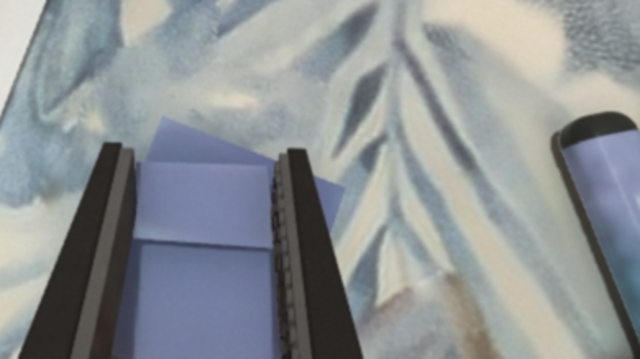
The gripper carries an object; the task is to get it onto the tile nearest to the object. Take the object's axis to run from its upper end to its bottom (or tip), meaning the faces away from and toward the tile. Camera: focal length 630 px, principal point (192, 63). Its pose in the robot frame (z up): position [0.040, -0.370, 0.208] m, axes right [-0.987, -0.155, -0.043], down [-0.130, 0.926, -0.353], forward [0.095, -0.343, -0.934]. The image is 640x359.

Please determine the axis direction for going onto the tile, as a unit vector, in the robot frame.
[0.00, 0.00, -1.00]
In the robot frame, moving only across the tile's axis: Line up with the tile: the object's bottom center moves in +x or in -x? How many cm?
0.4 cm -x
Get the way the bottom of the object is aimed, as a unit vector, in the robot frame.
[0.01, -0.02, -1.00]
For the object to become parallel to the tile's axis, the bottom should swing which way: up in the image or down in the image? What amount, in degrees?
Can't tell exactly from this view: probably between 8° up and 25° down. I'd look again from closer, or from another side.
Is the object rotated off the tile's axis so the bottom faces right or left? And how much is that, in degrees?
Can't tell exactly from this view: probably between 21° left and 14° right. A closer look or another angle would help.
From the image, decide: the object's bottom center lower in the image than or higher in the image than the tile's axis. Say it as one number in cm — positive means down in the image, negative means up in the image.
-1.2
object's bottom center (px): (204, 205)
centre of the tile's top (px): (215, 257)
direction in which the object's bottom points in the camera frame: [0.04, 0.33, 0.94]
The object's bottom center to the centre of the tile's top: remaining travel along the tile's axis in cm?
Unclear from nearly end-on: roughly 0.1 to 2 cm. A look from the side would help.
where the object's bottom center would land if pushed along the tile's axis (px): (205, 210)
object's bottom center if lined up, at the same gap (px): (215, 254)
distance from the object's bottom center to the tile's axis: 1.3 cm
